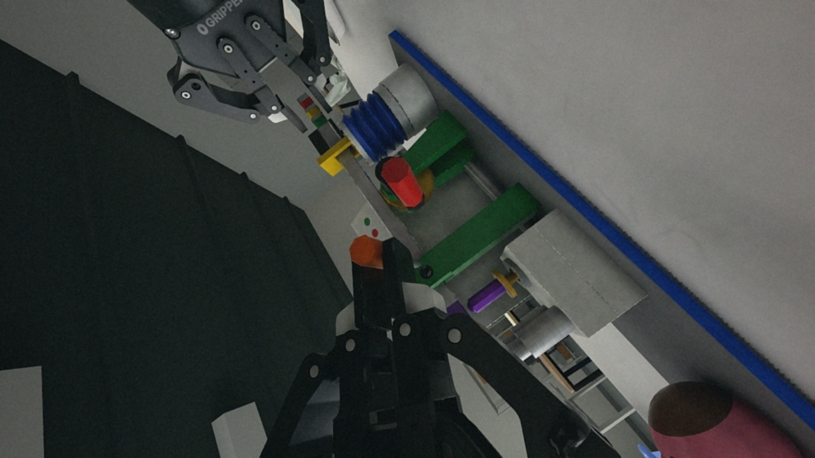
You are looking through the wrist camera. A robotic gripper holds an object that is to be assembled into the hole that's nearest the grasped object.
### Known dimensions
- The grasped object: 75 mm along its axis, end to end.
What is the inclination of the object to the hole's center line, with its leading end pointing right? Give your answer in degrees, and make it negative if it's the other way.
9
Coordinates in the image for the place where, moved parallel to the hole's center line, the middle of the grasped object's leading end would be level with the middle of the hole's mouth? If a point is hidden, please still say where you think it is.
(423, 267)
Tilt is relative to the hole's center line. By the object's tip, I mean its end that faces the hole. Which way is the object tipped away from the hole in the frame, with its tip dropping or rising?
rising
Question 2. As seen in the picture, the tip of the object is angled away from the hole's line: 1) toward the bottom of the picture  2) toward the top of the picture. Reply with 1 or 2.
2
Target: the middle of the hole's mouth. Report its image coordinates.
(426, 272)
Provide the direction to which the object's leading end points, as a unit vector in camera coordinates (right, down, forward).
[0.38, 0.20, 0.90]
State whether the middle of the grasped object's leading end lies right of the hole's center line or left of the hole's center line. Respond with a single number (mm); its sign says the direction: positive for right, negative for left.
-2.3
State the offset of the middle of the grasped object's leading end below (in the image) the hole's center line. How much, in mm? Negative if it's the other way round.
-3.7
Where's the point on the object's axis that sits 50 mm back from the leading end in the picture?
(386, 256)
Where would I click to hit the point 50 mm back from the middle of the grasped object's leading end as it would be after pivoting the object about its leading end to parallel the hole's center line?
(399, 252)
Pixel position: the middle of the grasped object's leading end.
(418, 264)
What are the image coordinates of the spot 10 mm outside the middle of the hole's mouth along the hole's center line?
(423, 270)
